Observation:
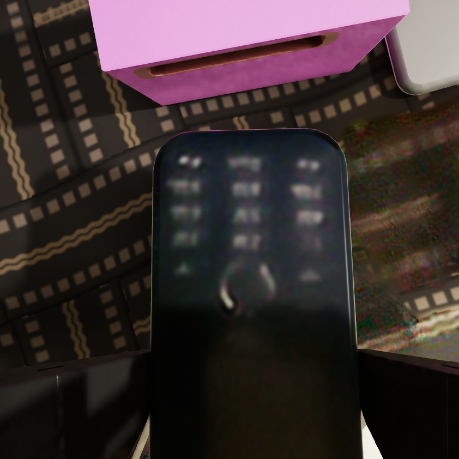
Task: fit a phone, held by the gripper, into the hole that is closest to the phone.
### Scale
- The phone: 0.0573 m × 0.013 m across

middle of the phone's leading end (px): (248, 132)
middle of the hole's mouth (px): (235, 56)
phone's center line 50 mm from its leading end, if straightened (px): (275, 290)
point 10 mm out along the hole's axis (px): (240, 87)
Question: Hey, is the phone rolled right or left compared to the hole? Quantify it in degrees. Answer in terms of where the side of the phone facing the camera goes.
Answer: right, 2°
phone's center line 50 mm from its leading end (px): (252, 299)
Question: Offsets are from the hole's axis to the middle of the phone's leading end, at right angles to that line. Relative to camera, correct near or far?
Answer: Far
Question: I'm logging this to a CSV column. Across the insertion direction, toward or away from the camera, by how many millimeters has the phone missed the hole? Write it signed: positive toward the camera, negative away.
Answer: 9.6
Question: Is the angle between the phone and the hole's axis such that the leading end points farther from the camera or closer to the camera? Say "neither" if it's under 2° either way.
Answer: farther
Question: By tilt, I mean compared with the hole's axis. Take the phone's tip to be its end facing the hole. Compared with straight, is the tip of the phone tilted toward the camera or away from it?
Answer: The tip is tilted 13° away from the camera.
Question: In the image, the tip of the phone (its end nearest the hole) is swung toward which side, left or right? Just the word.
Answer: right
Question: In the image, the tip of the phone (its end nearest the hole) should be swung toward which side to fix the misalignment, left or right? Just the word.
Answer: left
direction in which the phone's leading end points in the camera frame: [-0.02, -0.99, 0.15]
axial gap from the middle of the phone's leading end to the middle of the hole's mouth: 25.7 mm
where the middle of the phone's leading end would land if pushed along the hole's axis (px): (234, 48)
